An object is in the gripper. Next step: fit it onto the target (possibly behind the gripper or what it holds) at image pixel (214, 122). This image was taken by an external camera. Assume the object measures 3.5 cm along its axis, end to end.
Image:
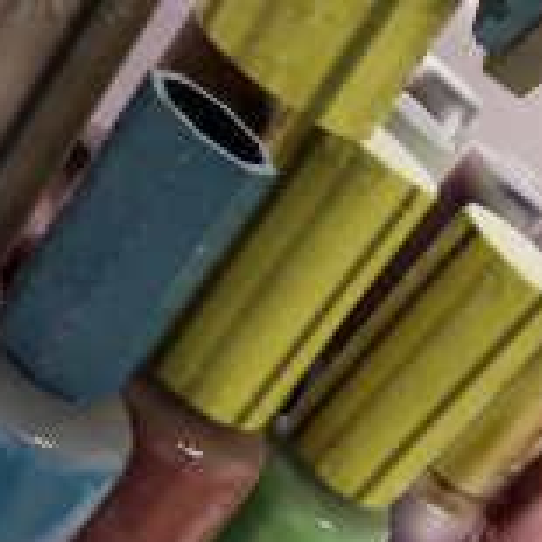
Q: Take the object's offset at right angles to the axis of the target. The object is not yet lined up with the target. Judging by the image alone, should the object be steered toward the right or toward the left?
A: Toward the left
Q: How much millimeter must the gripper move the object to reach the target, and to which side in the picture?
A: 2.9 mm to the left
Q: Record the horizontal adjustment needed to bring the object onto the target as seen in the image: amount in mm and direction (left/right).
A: 2.9 mm left
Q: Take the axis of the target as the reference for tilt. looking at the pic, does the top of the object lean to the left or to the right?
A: left
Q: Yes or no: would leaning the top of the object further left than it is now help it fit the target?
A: no
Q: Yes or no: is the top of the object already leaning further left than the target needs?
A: yes
